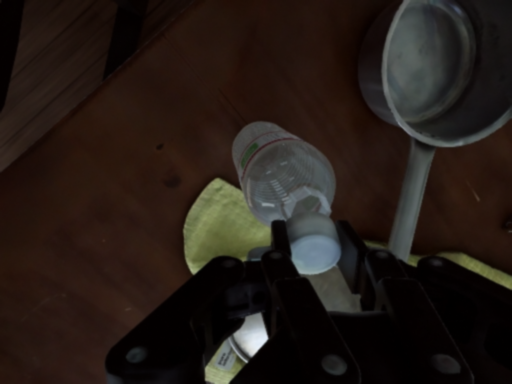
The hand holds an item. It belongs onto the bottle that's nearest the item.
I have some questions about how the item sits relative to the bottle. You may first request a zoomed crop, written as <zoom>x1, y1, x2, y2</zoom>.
<zoom>260, 160, 370, 270</zoom>
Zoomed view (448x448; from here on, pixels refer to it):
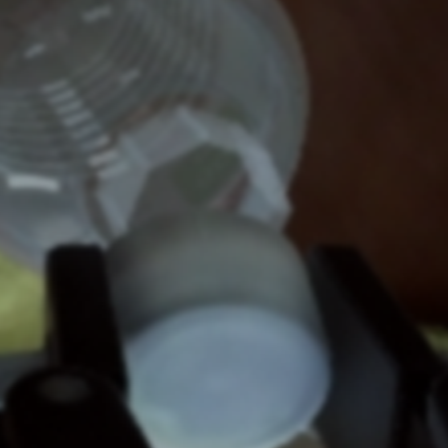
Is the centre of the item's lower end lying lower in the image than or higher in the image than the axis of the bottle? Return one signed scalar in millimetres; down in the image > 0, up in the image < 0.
7.8
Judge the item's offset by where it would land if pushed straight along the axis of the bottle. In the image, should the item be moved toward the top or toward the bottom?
Top
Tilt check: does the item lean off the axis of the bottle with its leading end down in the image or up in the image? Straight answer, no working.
up
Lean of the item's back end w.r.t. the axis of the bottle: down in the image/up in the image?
down
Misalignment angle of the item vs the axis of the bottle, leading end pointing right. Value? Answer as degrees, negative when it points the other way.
7
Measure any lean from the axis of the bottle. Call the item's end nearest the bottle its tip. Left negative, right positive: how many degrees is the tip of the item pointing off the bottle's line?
7°
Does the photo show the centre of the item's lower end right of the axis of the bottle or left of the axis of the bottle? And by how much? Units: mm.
3.7 mm left
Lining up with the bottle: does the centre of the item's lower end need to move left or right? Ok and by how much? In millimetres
3.7 mm right
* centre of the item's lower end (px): (193, 297)
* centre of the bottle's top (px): (205, 217)
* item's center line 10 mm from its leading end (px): (205, 350)
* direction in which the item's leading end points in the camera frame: [-0.02, -0.56, 0.83]
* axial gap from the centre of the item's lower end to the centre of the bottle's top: 8.2 mm
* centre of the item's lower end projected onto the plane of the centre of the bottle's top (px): (176, 271)
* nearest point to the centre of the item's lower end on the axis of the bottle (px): (223, 241)
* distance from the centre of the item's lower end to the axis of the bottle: 8.7 mm
